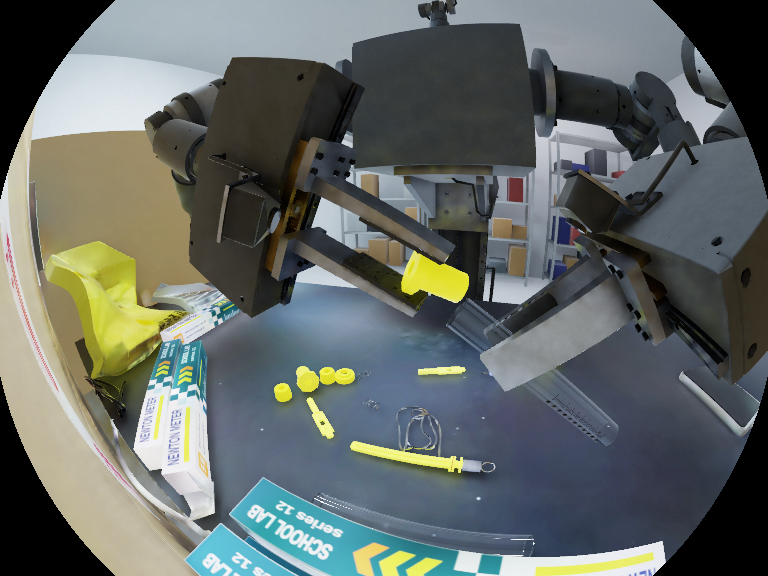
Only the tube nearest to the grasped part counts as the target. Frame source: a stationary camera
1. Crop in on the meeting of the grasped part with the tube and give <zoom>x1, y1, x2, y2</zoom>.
<zoom>380, 210, 520, 350</zoom>
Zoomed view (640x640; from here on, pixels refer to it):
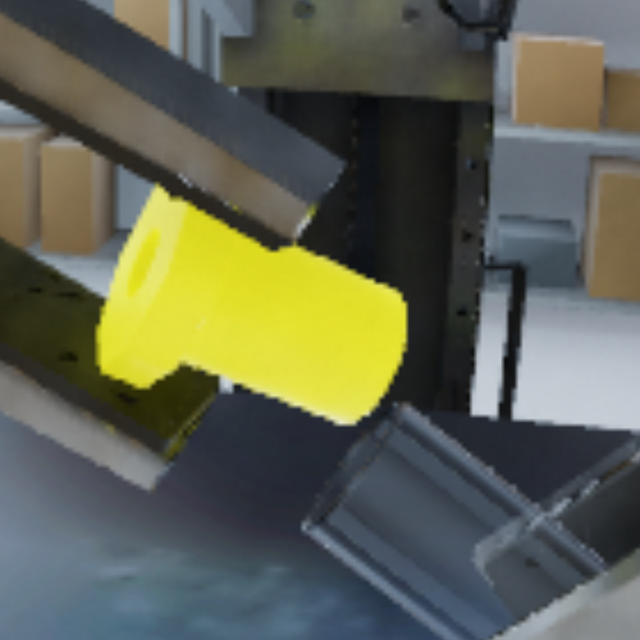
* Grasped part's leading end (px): (370, 358)
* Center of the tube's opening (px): (351, 464)
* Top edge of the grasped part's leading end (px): (398, 292)
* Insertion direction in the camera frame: [0.79, 0.60, -0.14]
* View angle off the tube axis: 83°
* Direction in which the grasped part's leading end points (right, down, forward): [0.92, 0.36, 0.15]
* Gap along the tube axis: 6.0 mm
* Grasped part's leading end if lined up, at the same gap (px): (310, 433)
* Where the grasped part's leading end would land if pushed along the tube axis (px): (411, 390)

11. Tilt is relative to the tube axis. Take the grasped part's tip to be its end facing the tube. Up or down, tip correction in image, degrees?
Down 14°

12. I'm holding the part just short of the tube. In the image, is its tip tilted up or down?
Up

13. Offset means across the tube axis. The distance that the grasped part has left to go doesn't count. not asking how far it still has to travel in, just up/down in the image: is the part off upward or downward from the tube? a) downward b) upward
b

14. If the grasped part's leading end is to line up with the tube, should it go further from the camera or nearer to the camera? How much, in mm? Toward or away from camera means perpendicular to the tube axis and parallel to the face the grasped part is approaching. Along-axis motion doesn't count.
Unclear from this view: somewhere between 7.0 mm nearer and 10.0 mm further. I'd look again from closer, or from another side.

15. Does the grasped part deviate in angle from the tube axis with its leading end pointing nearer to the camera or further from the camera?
Further

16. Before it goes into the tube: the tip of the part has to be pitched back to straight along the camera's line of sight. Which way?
Toward the lens
